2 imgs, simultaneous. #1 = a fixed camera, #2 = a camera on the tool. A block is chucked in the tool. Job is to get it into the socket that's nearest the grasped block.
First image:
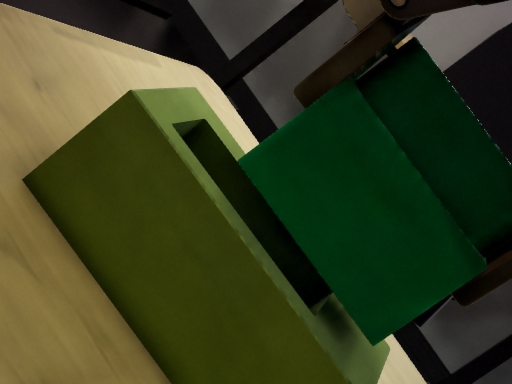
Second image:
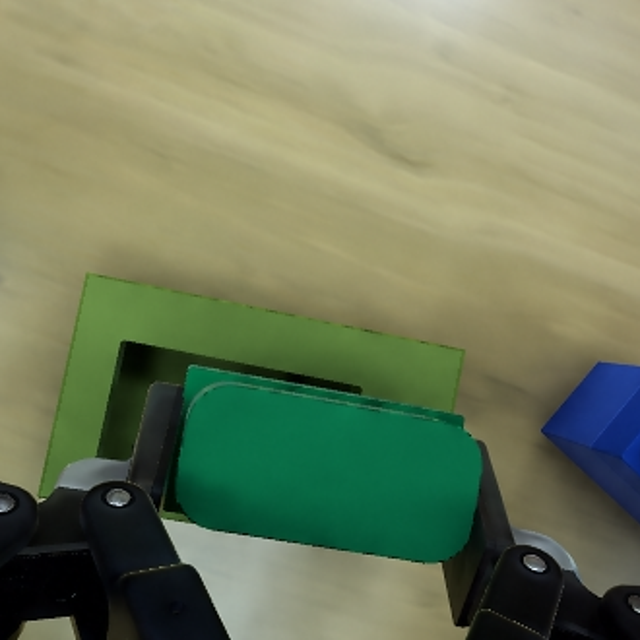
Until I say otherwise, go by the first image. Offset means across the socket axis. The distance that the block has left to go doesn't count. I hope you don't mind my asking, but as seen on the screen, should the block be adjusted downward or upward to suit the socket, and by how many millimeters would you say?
Upward, 17.3 mm

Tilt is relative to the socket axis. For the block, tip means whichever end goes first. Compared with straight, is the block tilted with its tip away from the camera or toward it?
It's tilted with its tip toward the camera.
